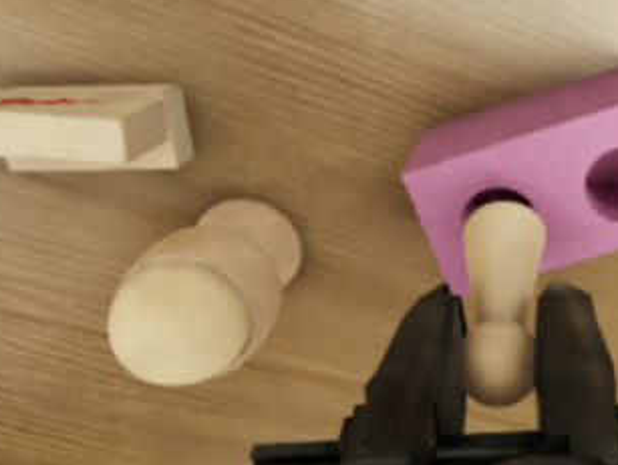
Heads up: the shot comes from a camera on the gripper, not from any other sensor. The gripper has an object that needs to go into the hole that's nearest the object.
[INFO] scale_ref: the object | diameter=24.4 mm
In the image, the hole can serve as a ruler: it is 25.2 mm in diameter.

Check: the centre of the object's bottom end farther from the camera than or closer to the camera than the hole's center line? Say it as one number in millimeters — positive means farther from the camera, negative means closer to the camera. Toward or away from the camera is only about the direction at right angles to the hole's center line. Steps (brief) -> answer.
Leading end at (504, 234), hole at (499, 224)
Gap along the axis ≈ 16.4 mm
Pushed straight in, it lands at (506, 214)
Its miss has a component of 10.9 px closer to the camera
Scale that way ≈ 2.89 px/mm
Offset = 10.9 / 2.89 = 3.8 mm
Answer: -3.8
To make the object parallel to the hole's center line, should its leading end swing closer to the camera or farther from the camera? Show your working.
If it were straight, the object would be seen about 24° from end-on
It's seen about 37° from end-on
Its tail end leans 37 - 24 = 13° farther from the camera, so its leading end points closer to the camera
Answer: Farther
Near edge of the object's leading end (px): (507, 200)
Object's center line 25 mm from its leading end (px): (502, 291)
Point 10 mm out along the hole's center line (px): (498, 237)
